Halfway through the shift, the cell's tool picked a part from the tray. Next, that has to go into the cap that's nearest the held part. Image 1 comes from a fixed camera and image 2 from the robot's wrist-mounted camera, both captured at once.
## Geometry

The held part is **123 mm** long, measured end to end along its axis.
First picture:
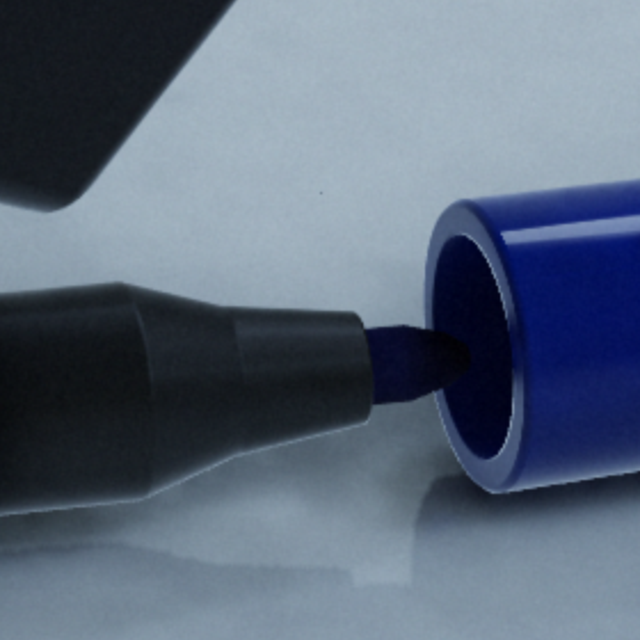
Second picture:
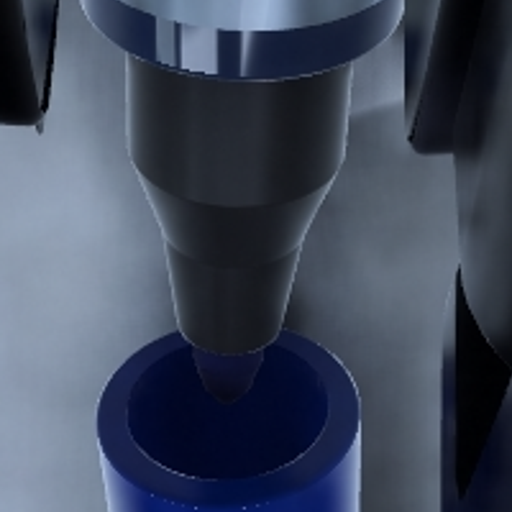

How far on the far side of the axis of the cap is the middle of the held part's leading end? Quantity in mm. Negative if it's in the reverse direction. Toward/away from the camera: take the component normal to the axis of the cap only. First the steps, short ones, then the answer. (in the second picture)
The second picture: leading end at (226, 398), cap at (227, 405)
The first picture: leading end at (471, 356), cap at (472, 346)
Let g be the gap along the axis, d the offset away from the second picture's camera, and s the offset to the right in the second picture
s ≈ 0.0 mm
In the second picture it looks 0.5 mm out along the axis: 0.72 g + 0.69 d = 0.5
In the first picture it looks 0.6 mm across the axis (down is positive): 0.91 d - 0.42 s = 0.6
Solving: g = 0.1 mm, d = 0.7 mm
Answer: 0.7

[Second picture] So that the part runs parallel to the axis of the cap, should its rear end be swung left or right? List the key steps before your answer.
Leading end at (226, 398)
20 mm back along its center line: (235, 155)
If it were straight, that would be at (209, 156)
The difference has a component of 26.5 px right
At about 16.69 px/mm, that's 26.5 / 16.69 = 1.6 mm
Its rear end leans asin(1.6 / 20) = 5° that way, so its leading end points left
Answer: left
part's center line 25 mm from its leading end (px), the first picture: (61, 397)
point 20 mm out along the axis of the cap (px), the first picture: (154, 390)
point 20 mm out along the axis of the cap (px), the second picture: (210, 163)
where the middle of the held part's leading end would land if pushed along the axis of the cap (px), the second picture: (226, 399)
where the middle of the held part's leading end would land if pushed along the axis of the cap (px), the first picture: (472, 356)
